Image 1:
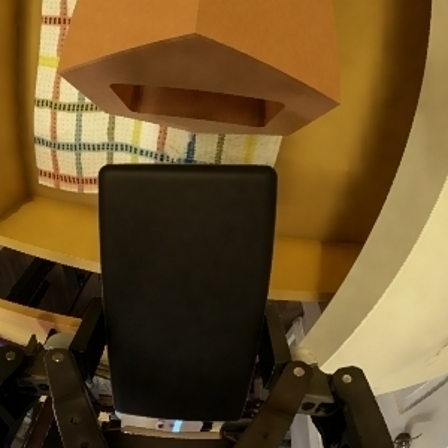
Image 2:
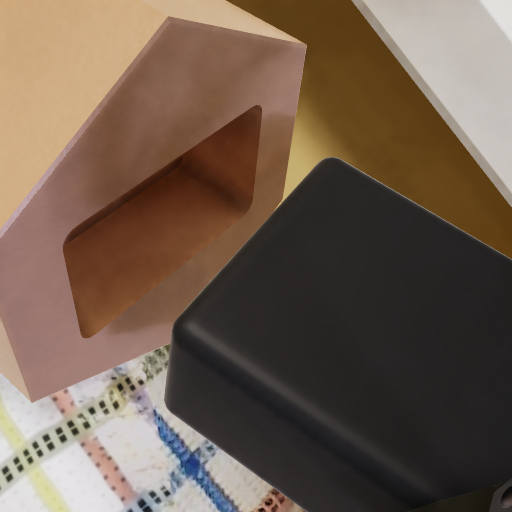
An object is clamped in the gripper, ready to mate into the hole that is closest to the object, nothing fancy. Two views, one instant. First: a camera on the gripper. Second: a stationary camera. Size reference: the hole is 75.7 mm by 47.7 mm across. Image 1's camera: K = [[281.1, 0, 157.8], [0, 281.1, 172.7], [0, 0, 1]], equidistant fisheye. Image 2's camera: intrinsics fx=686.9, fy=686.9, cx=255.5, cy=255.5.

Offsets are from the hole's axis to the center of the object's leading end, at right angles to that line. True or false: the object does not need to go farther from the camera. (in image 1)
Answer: True

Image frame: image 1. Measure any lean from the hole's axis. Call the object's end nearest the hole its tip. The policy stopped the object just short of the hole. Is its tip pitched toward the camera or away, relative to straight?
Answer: Its tip is pitched toward the camera.

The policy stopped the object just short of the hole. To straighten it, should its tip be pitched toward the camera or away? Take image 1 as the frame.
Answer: Its tip should be pitched away from the camera.

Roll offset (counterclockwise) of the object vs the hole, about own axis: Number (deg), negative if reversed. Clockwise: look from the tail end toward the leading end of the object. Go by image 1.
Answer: 0.3

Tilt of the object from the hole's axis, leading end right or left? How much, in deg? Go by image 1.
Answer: Left, 7.3°

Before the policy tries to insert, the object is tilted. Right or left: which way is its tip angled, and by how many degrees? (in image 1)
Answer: Left, 7.3 degrees
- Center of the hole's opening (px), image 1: (196, 107)
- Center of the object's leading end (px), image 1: (188, 163)
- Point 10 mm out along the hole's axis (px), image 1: (194, 127)
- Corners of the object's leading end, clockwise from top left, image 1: (98, 163), (126, 163), (255, 164), (276, 165)
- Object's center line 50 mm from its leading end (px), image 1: (186, 265)
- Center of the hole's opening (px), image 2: (173, 220)
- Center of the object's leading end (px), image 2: (243, 274)
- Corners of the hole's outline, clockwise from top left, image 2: (59, 237), (263, 99), (251, 209), (82, 344)
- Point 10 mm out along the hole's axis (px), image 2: (198, 239)
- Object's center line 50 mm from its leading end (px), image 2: (398, 375)
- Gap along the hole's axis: 27.5 mm
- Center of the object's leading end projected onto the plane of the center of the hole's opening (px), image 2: (173, 223)
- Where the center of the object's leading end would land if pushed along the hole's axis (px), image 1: (195, 107)
